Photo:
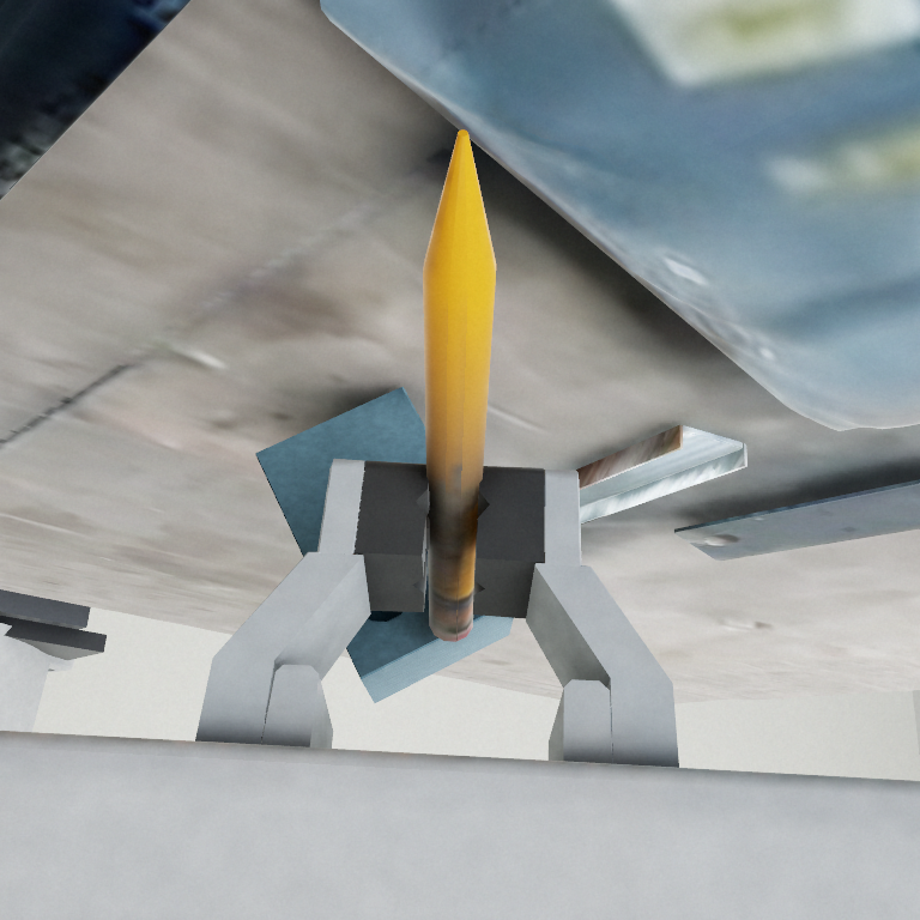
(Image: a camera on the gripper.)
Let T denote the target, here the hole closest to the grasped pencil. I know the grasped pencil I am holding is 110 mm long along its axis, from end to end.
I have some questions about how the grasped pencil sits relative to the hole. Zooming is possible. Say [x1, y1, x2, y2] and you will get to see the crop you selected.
[270, 530, 560, 820]
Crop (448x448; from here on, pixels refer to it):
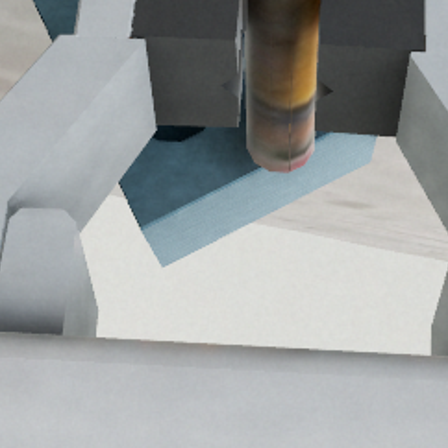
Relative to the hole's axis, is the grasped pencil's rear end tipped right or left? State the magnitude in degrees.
right, 1°
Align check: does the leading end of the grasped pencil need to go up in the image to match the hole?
yes
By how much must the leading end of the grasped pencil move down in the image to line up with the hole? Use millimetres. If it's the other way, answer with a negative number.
-7
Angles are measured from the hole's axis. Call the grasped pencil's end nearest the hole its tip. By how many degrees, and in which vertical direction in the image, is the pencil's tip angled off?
14° down
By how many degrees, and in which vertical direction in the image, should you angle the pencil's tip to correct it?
14° up
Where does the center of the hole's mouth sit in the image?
(173, 98)
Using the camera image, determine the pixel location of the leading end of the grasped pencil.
(280, 148)
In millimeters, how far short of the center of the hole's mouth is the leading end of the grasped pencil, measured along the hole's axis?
Unclear from nearly end-on: roughly 0 to 14 mm. A look from the side would settle it.
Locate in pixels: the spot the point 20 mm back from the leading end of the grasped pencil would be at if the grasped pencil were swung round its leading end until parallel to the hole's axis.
(279, 111)
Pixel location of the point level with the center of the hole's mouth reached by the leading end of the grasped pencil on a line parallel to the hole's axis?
(280, 153)
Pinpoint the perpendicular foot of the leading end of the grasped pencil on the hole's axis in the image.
(171, 92)
